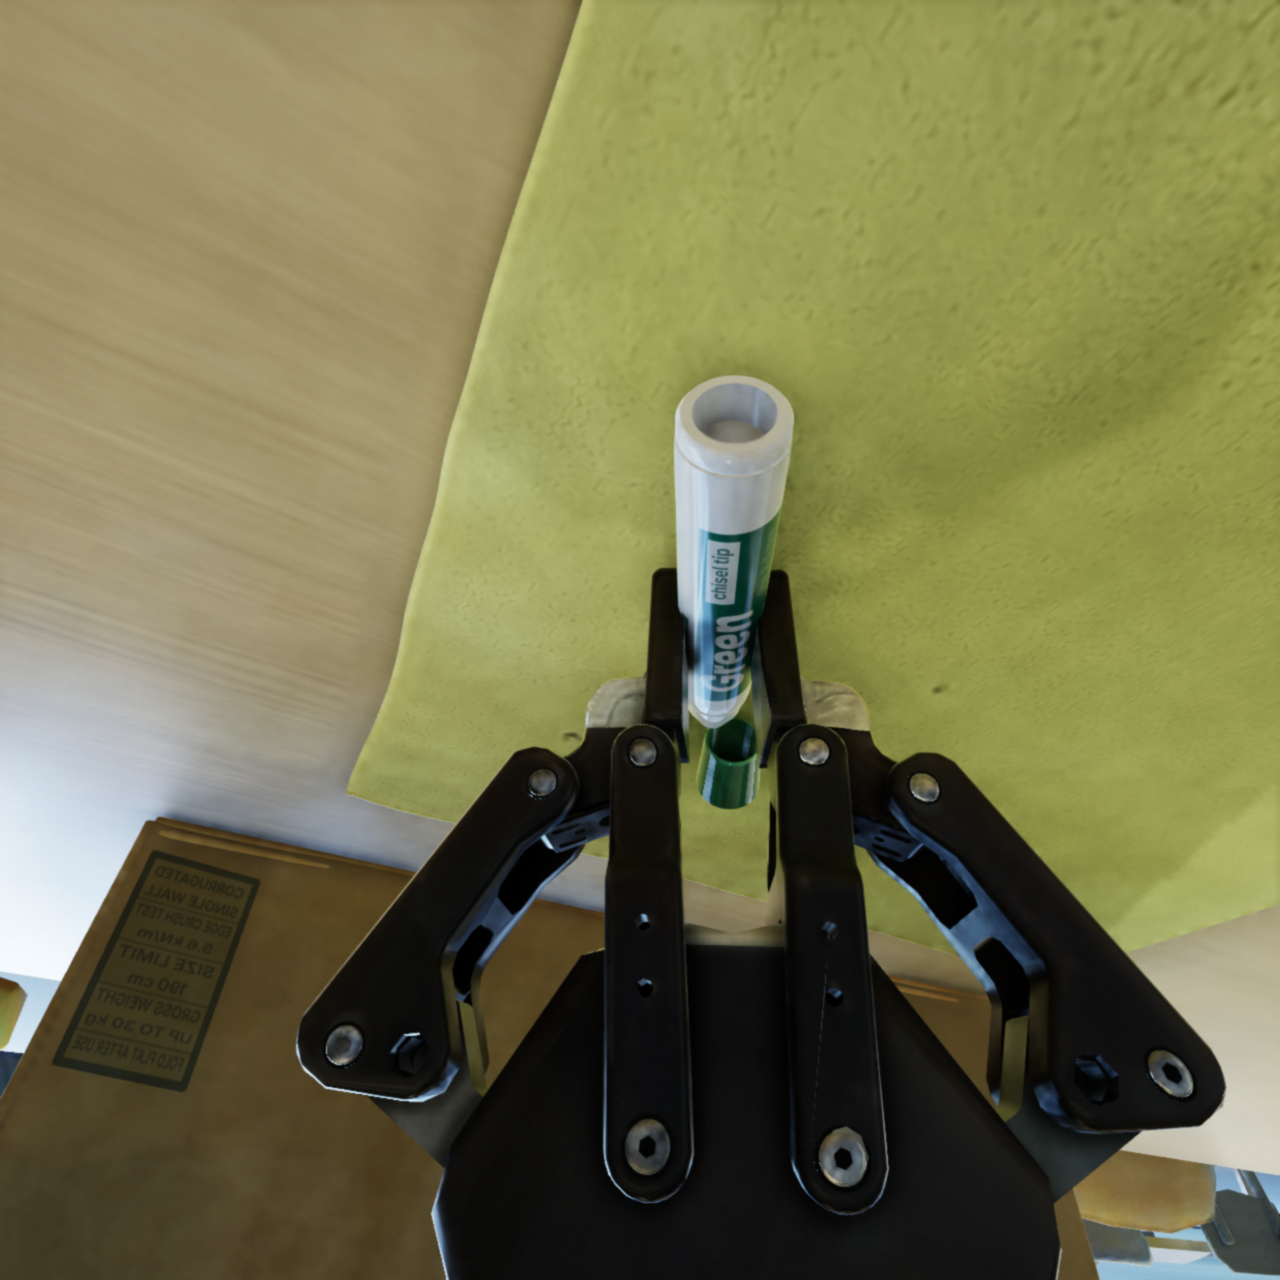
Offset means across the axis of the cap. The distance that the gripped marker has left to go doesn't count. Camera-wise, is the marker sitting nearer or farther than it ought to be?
farther
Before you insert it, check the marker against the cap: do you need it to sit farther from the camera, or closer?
Closer
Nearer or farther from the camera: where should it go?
nearer
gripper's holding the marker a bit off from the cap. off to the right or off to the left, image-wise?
to the left
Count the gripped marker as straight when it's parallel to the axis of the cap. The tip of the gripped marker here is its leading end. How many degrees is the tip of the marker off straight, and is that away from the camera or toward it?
12°, away from the camera
